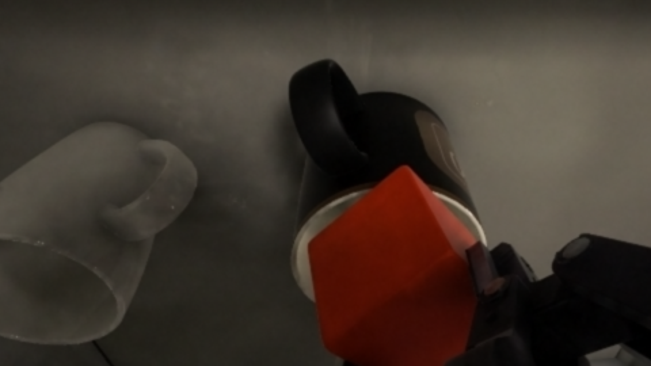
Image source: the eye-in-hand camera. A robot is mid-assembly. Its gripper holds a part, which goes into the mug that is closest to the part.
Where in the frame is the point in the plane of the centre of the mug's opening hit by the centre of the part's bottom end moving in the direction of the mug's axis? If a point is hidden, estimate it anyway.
(391, 217)
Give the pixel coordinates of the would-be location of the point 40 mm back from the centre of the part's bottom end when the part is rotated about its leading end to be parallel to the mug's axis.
(402, 320)
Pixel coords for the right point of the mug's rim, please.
(481, 254)
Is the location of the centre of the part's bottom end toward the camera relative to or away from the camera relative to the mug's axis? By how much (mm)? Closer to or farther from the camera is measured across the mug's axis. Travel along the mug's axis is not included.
Toward, 28.7 mm
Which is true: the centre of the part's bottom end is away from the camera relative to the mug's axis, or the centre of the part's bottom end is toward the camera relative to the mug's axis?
Toward
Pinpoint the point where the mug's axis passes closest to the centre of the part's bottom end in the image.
(392, 285)
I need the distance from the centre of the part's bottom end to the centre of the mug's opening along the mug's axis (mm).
12.7 mm
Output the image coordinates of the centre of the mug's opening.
(390, 264)
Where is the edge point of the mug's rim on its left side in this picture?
(297, 273)
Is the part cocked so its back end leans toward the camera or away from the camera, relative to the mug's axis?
Toward
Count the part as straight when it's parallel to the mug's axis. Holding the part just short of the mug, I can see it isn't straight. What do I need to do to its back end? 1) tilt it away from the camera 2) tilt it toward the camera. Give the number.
1
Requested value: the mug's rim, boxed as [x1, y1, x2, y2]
[296, 191, 481, 319]
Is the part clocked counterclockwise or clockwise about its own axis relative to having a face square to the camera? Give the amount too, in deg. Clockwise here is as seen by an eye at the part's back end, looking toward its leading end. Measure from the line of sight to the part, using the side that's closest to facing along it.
Counterclockwise, 21 degrees
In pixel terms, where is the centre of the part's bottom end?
(393, 237)
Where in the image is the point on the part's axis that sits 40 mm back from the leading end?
(423, 312)
